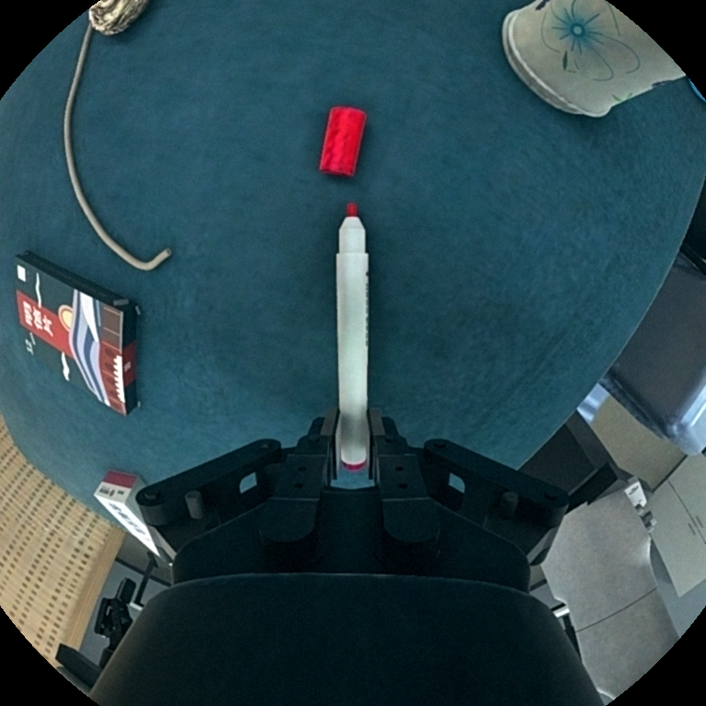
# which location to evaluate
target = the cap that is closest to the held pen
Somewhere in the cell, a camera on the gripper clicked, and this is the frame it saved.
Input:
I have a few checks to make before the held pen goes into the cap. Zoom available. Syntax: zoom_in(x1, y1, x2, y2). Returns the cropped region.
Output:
zoom_in(280, 150, 420, 290)
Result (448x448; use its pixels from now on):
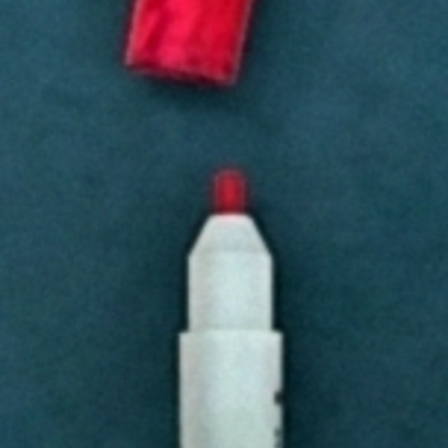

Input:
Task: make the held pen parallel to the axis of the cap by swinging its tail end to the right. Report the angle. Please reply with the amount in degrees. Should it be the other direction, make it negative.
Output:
-10.0

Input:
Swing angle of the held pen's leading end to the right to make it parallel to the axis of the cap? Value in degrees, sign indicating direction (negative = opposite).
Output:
10.0

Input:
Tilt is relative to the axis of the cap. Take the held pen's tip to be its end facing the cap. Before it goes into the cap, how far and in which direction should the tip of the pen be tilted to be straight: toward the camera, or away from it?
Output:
15.5° toward the camera

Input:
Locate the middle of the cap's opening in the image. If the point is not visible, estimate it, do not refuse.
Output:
(179, 75)

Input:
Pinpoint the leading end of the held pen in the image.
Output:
(229, 172)

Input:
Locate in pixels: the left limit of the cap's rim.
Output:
(132, 68)

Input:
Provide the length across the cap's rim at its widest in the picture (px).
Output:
96 px

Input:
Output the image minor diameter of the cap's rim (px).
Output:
6 px

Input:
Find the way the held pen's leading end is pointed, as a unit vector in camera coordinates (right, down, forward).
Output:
[-0.01, -0.97, -0.26]

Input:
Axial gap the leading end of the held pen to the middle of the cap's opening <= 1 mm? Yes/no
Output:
no

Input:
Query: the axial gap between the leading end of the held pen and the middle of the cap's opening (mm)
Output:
13.0 mm

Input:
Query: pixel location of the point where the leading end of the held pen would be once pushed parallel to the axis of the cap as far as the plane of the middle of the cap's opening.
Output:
(246, 86)

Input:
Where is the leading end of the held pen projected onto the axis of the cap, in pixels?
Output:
(164, 161)

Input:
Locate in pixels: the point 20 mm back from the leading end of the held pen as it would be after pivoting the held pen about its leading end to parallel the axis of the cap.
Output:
(205, 302)
